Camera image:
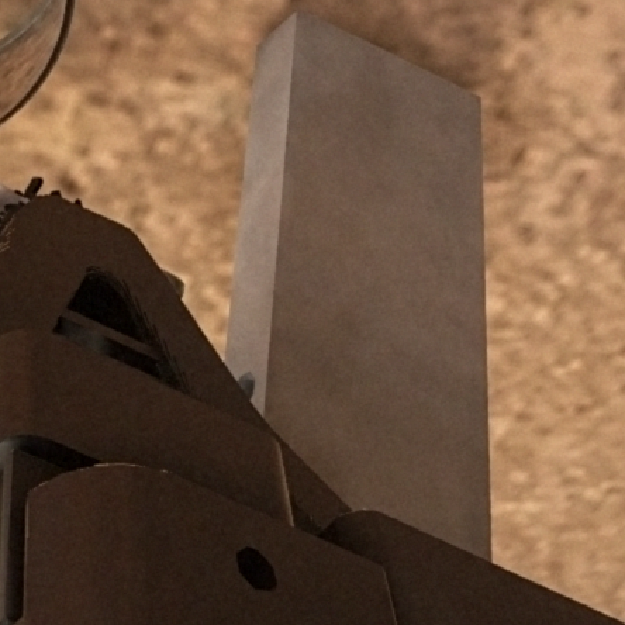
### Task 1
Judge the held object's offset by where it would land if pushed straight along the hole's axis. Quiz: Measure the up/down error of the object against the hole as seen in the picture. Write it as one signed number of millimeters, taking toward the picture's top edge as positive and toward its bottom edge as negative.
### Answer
+8.0 mm

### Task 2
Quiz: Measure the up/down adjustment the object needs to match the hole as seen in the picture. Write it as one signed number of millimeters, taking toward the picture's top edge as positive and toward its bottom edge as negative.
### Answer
-8.0 mm

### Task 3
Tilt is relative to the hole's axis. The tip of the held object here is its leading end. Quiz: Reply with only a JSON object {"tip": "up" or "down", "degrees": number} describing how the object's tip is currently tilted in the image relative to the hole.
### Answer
{"tip": "down", "degrees": 4.9}

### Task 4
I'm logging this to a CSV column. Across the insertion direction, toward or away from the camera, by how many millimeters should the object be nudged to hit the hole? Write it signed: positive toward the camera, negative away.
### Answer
-2.3
